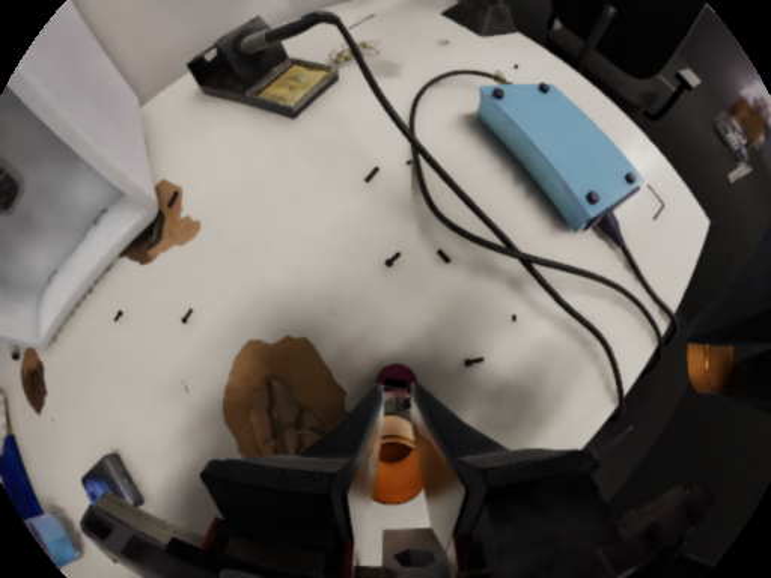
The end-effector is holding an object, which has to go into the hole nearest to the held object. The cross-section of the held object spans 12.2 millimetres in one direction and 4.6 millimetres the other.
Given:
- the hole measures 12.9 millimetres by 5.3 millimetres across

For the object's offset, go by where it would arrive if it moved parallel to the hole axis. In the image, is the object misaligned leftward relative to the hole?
Yes
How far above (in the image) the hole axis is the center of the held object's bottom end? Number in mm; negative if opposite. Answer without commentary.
-5
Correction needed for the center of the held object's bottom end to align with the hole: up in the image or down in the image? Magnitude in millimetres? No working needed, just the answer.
Up, 5 mm
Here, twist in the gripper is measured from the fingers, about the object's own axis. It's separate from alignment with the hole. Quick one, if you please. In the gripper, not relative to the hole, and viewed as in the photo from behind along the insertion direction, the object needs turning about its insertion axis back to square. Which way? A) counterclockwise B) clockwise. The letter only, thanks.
B
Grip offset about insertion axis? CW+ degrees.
-9°
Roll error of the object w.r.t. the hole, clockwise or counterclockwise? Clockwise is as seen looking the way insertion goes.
Counterclockwise
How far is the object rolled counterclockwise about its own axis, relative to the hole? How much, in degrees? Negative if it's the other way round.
18
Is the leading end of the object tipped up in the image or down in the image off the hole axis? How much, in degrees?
Up, 1 deg
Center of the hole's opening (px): [396, 384]
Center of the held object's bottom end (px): [394, 394]
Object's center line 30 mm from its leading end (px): [396, 402]
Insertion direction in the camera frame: [0.00, 0.25, 0.97]
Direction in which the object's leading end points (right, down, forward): [-0.01, 0.24, 0.97]
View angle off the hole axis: 4 deg
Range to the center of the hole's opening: 16.1 cm
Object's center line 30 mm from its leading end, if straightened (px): [395, 401]
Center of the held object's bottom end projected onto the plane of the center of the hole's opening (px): [393, 394]
